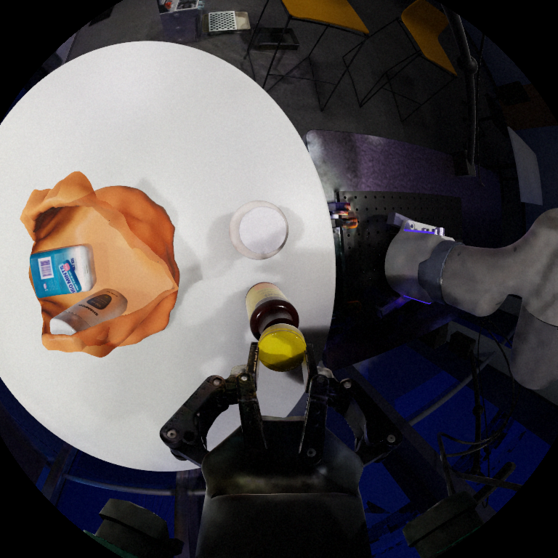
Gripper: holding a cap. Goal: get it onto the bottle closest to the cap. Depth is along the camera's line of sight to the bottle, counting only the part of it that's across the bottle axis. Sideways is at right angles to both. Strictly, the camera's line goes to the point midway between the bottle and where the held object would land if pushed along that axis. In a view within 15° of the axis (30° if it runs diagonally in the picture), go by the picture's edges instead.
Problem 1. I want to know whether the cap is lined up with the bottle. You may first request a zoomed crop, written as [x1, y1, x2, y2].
[250, 300, 350, 400]
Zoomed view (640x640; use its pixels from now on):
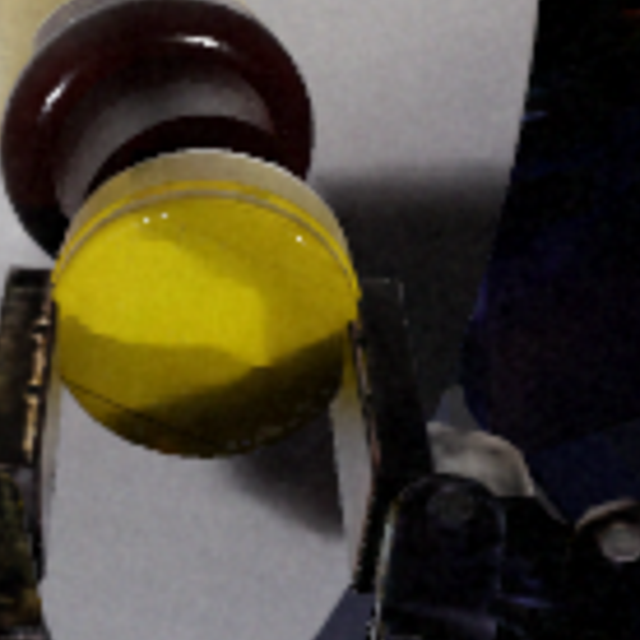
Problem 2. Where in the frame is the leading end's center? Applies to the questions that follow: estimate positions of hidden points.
[205, 282]
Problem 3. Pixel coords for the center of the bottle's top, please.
[195, 222]
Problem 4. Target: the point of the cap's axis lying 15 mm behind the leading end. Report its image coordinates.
[202, 340]
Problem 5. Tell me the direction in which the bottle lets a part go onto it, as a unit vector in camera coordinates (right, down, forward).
[-0.21, -0.22, 0.95]
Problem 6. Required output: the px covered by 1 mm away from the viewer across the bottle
6.2
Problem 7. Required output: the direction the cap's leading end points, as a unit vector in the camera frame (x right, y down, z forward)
[0.03, -0.23, 0.97]
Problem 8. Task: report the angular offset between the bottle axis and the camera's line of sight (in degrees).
30°
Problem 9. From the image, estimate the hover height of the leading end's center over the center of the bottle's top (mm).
7 mm
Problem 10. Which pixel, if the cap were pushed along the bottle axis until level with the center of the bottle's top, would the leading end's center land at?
[193, 256]
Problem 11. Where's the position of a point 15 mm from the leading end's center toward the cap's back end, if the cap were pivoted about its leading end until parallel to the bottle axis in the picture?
[231, 338]
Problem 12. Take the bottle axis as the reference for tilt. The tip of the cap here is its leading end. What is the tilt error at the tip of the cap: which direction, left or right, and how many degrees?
Right, 13°
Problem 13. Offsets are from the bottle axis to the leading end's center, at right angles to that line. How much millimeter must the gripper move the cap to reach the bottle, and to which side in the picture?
2 mm to the right
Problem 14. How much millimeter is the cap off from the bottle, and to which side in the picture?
2 mm to the left
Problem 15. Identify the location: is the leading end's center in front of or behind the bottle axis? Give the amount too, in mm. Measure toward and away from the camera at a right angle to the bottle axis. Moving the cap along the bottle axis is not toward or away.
Behind, 5 mm
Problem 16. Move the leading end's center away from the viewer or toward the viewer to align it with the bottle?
Toward
